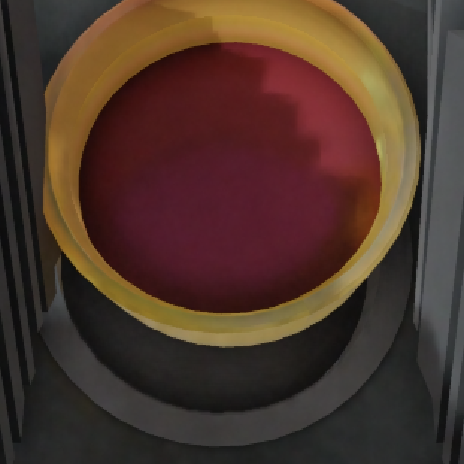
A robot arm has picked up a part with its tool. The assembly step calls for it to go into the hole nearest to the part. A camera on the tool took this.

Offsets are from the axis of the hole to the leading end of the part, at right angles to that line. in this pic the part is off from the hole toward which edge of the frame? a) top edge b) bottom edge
a

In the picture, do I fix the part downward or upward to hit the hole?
Fix it downward in the picture.

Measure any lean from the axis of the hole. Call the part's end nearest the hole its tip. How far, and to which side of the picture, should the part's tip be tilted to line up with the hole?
6.0° to the left

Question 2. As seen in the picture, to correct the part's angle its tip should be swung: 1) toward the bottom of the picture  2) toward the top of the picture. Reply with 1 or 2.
2

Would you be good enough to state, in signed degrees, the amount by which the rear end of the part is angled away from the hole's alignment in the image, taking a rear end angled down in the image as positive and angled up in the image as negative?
-4.0°
